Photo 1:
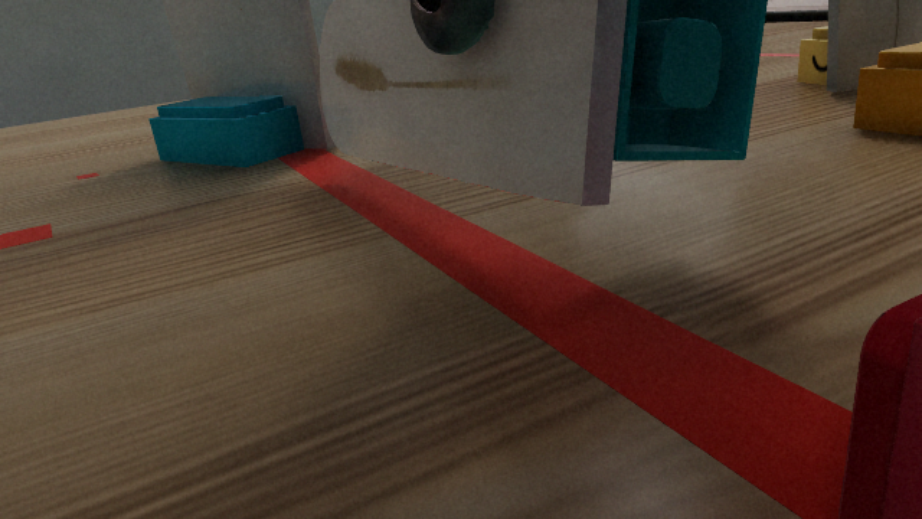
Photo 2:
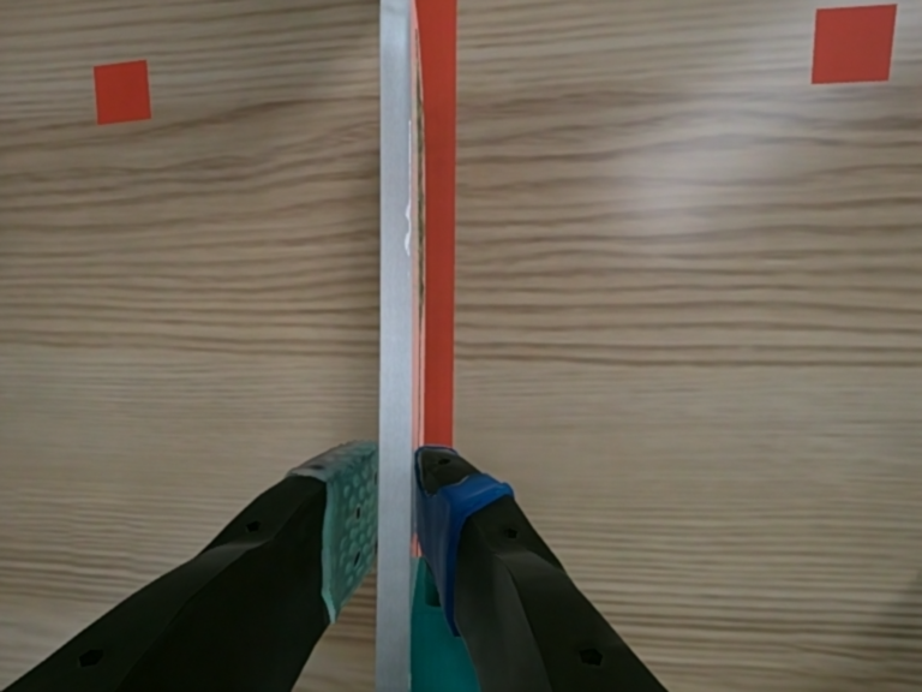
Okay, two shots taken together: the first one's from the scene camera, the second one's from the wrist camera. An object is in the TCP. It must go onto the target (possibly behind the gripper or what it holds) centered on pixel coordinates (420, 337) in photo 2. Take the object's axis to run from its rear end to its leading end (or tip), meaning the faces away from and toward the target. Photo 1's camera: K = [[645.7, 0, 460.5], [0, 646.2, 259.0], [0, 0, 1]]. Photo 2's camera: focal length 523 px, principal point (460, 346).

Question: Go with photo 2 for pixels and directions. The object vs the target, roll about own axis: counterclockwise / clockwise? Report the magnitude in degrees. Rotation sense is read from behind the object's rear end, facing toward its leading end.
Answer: Counterclockwise, 1°
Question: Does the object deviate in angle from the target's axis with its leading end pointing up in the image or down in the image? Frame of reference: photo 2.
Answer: Down
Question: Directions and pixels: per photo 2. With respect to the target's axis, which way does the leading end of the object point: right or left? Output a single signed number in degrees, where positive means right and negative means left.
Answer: -11
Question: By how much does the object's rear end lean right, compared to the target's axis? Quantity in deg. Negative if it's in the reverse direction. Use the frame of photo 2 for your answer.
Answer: 11
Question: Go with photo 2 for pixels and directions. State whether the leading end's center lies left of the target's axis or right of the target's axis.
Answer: Right
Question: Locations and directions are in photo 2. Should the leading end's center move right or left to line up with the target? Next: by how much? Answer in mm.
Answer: Left, 1.1 mm
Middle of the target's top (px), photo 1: (416, 220)
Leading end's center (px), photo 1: (413, 171)
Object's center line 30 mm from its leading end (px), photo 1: (415, 51)
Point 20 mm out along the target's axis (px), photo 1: (406, 146)
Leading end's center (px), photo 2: (413, 336)
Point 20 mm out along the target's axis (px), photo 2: (402, 337)
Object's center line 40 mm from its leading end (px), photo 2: (401, 322)
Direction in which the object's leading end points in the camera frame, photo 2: [-0.03, 0.05, 1.00]
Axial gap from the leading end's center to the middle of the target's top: 13.4 mm
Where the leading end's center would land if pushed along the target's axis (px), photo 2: (424, 336)
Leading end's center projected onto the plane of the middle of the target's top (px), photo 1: (419, 219)
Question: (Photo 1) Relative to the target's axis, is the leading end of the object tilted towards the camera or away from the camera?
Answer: Towards
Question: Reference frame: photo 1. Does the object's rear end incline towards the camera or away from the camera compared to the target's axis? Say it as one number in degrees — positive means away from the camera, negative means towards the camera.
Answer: 7
